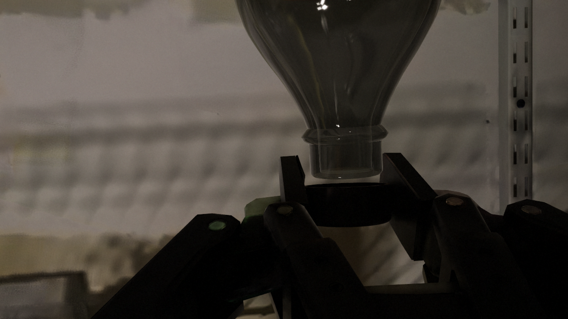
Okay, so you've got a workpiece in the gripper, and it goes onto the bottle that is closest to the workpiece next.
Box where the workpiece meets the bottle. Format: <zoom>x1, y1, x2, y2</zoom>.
<zoom>280, 120, 420, 260</zoom>
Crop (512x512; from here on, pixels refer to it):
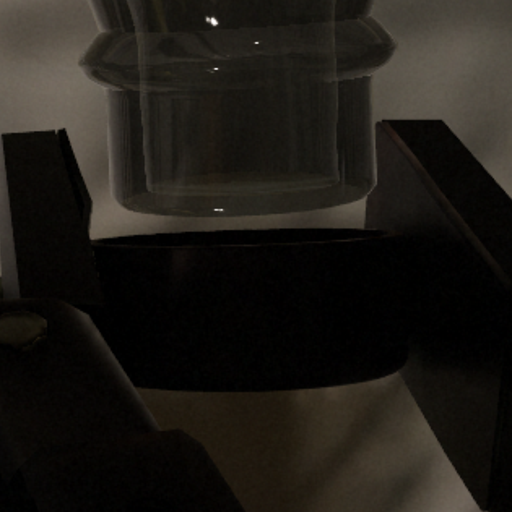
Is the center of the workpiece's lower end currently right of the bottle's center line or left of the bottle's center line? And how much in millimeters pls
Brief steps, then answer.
Leading end at (241, 236), bottle at (241, 199)
Gap along the axis ≈ 3.6 mm
Pushed straight on, it lands at (240, 198)
Its miss has a component of 0.8 px left
Scale that way ≈ 10.75 px/mm
Offset = 0.8 / 10.75 = 0.1 mm
Answer: Left, 0.1 mm
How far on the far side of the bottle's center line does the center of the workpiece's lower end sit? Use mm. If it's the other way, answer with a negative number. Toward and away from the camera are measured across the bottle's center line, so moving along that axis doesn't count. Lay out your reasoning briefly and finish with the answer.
Leading end at (241, 236), bottle at (241, 199)
Gap along the axis ≈ 3.6 mm
Pushed straight on, it lands at (240, 198)
Its miss has a component of 1.0 px away from the camera
Scale that way ≈ 1.41 px/mm
Offset = 1.0 / 1.41 = 0.7 mm
Answer: 0.7
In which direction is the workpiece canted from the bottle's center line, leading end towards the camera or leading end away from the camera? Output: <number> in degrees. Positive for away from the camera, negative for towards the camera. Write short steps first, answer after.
Leading end at (241, 236)
10 mm back along its center line: (245, 342)
If it were straight, that would be at (245, 340)
The difference has a component of 2.4 px towards the camera
At about 2.28 px/mm, that's 2.4 / 2.28 = 1.1 mm
Its rear end leans asin(1.1 / 10) = 6° that way, so its leading end points away from the camera
Answer: 6
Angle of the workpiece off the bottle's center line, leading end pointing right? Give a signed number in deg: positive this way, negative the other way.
0
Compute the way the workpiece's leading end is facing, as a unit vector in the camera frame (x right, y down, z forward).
[-0.04, -1.00, 0.01]
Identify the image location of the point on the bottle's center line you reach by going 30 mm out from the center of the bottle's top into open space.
(252, 510)
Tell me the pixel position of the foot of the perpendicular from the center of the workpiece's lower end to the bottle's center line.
(242, 237)
